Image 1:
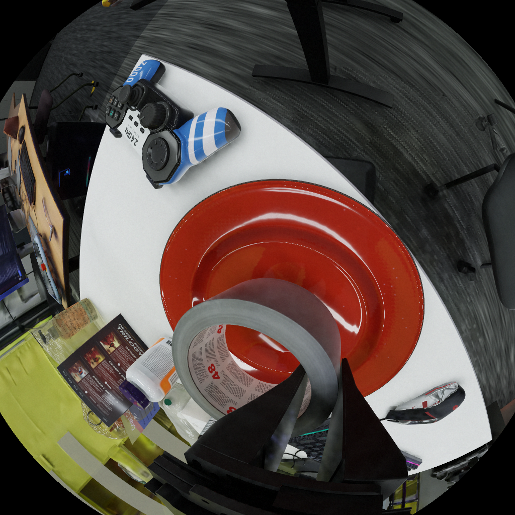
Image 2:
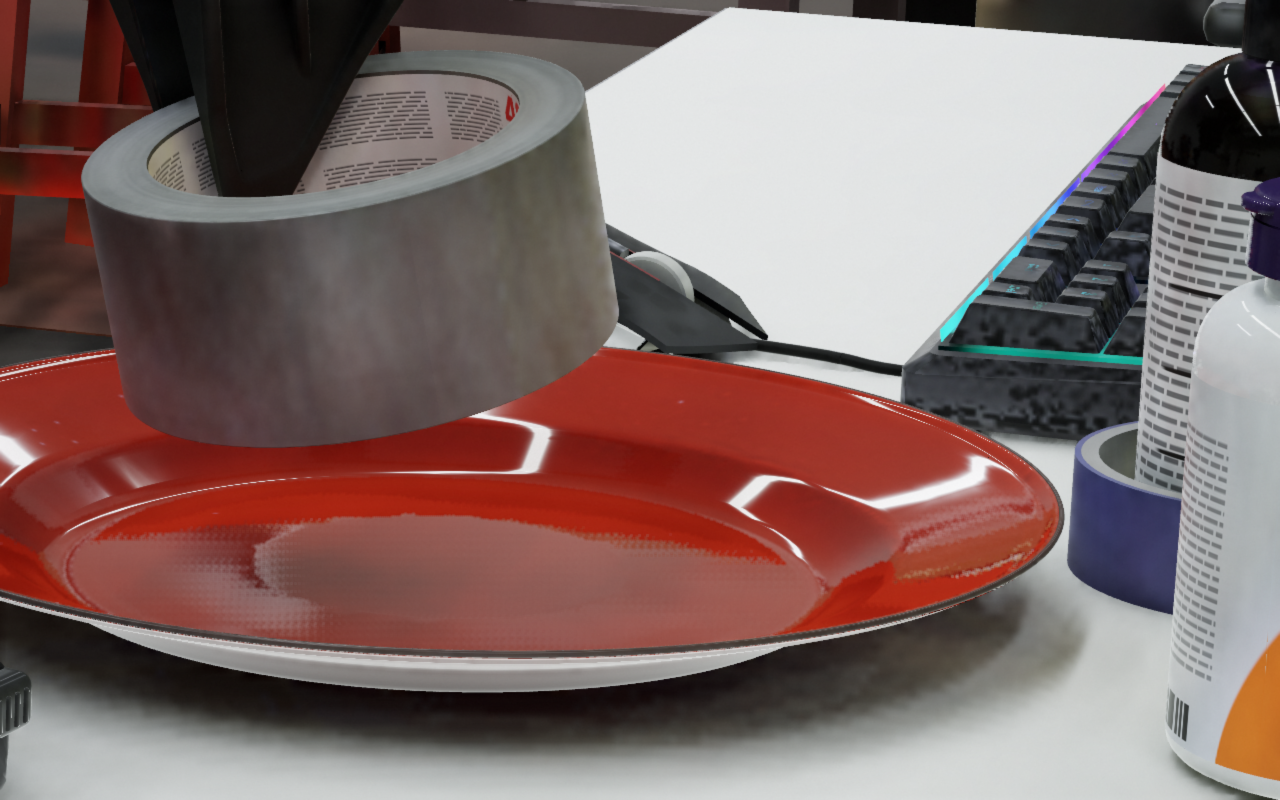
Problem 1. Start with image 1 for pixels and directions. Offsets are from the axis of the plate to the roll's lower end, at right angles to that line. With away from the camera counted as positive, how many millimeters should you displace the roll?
16 mm

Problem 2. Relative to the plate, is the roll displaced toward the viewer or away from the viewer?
Toward the viewer

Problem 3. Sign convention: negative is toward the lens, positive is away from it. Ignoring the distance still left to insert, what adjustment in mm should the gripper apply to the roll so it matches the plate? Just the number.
16

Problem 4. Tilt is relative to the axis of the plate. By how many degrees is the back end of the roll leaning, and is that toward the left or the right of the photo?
5.6°, toward the left.

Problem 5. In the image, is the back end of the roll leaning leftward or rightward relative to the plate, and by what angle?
Leftward, 5.6°

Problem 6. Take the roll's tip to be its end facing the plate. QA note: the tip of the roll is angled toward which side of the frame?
Right

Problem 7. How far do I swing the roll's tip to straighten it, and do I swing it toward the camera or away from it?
12.4°, toward the camera
